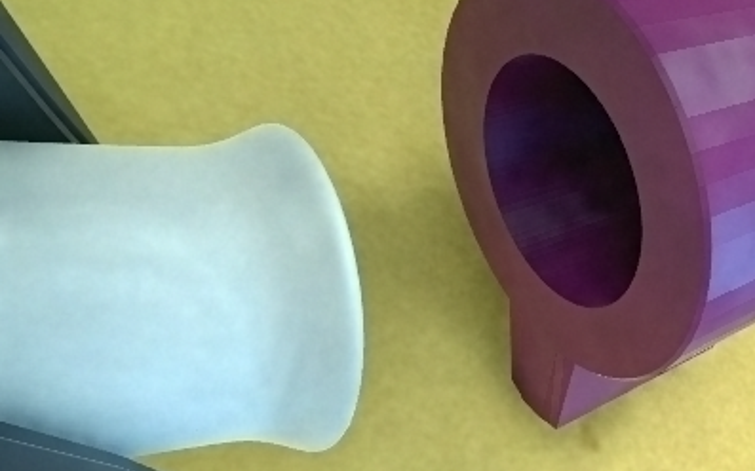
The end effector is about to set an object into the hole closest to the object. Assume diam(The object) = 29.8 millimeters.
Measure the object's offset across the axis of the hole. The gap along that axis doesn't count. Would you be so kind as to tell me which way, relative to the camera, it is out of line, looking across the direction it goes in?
Toward the camera
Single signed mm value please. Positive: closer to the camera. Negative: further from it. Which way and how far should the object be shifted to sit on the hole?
-4
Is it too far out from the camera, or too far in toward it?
Too far in toward the camera, 4 mm.
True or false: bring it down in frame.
False
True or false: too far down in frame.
True
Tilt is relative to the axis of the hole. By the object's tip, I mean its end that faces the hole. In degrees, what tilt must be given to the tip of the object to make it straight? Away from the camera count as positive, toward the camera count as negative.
-3.5°
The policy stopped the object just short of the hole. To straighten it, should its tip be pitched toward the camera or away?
Its tip should be pitched toward the camera.
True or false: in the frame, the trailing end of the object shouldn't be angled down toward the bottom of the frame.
False
